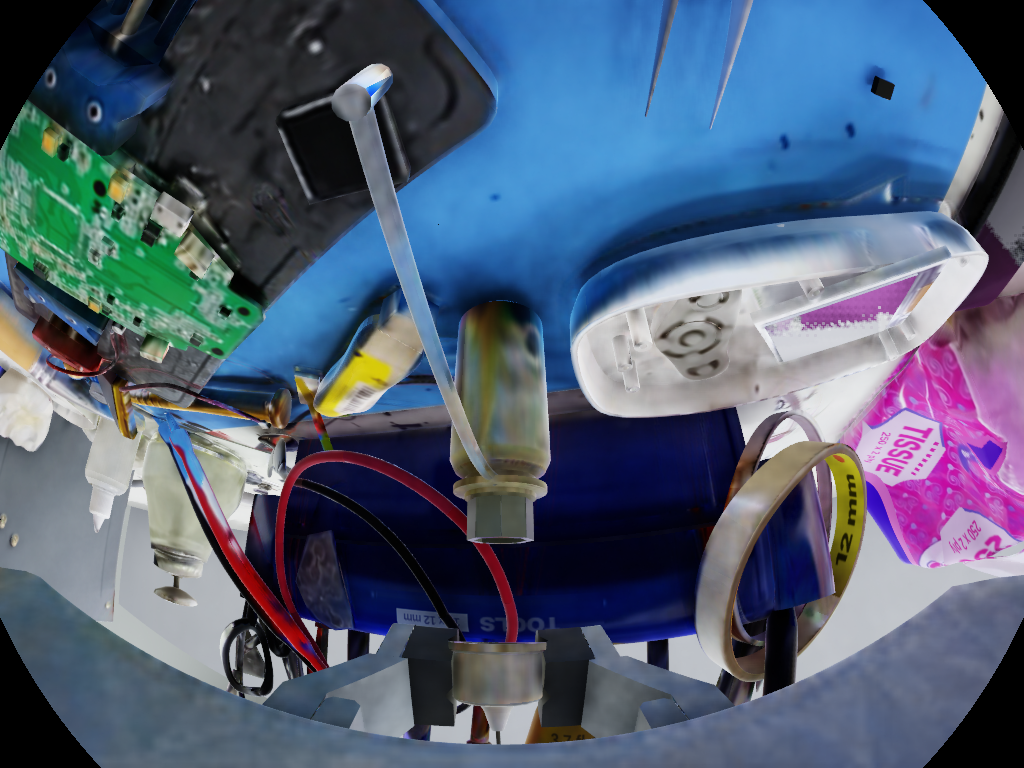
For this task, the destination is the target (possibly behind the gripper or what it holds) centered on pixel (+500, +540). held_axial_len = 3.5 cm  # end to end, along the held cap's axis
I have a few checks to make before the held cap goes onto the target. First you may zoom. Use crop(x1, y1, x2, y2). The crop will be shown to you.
crop(390, 470, 680, 760)
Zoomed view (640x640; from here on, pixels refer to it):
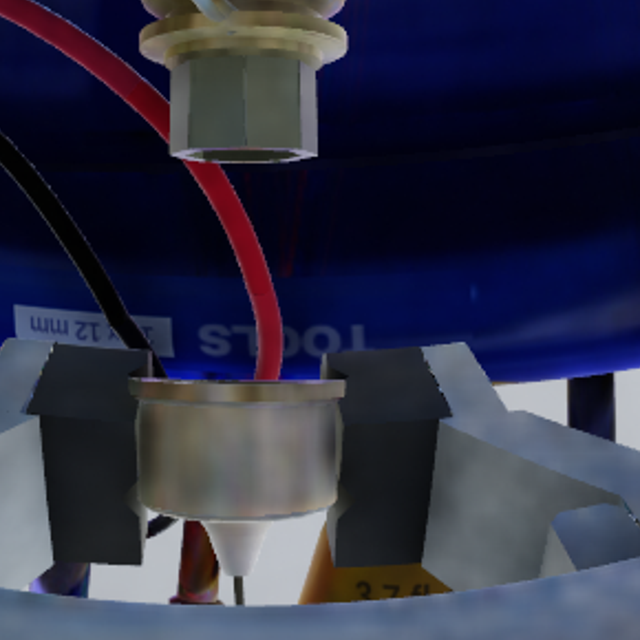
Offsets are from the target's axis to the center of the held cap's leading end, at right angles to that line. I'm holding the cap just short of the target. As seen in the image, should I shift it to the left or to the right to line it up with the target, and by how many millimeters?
To the right, 1 mm
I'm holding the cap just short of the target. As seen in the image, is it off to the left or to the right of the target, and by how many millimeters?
To the left, 1 mm
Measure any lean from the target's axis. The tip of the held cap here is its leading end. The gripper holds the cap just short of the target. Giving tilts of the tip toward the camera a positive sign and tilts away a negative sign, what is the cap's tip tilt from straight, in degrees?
-7°
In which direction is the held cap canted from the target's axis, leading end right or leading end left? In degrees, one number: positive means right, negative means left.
+1
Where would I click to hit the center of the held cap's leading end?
(237, 382)
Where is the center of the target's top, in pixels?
(243, 155)
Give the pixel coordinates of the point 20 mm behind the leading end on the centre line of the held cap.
(237, 581)
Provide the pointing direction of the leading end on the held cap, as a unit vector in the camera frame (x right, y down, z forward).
[-0.01, -0.80, 0.60]
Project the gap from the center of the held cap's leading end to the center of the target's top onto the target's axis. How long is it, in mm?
22 mm
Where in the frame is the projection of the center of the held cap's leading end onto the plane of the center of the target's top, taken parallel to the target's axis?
(235, 158)
